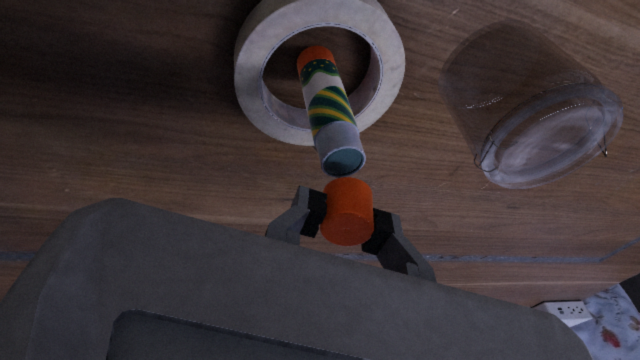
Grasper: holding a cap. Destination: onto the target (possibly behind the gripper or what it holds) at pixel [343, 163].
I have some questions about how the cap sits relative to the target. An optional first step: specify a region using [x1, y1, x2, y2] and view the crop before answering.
[250, 100, 410, 260]
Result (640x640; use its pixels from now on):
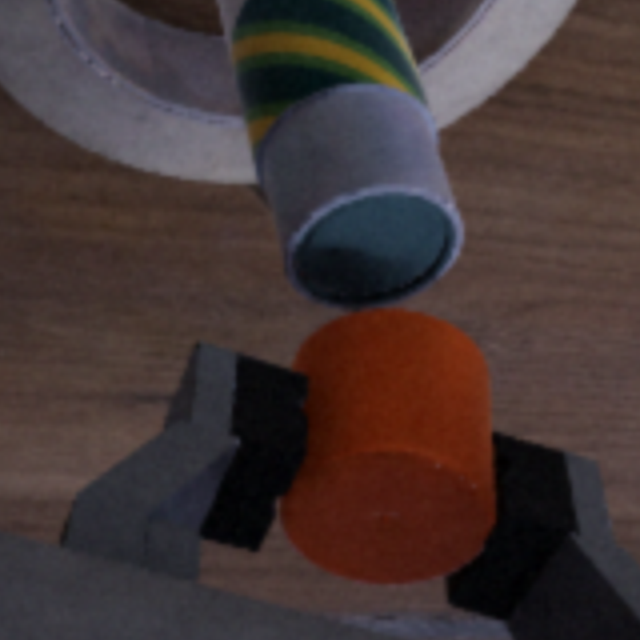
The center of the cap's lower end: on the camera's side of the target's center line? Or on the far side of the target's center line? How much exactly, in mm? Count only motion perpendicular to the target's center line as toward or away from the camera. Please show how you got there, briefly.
Leading end at (389, 381), target at (374, 252)
Gap along the axis ≈ 12.8 mm
Pushed straight on, it lands at (369, 308)
Its miss has a component of 52.4 px away from the camera
Scale that way ≈ 4.66 px/mm
Offset = 52.4 / 4.66 = 11.2 mm
Answer: 11.2 mm to the far side
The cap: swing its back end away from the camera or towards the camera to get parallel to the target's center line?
Away
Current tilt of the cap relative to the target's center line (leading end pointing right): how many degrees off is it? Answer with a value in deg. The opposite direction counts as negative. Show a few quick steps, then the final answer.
Leading end at (389, 381)
20 mm back along its center line: (386, 496)
If it were straight, that would be at (423, 507)
The difference has a component of 32.4 px left
At about 8.06 px/mm, that's 32.4 / 8.06 = 4.0 mm
Its back end leans asin(4.0 / 20) = 12° that way, so its leading end points right
Answer: 12
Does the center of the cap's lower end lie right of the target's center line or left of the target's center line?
Left
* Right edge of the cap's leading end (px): (488, 368)
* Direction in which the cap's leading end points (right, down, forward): [0.07, -0.68, 0.73]
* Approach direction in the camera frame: [-0.17, -0.76, 0.63]
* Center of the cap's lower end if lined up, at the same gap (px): (395, 326)
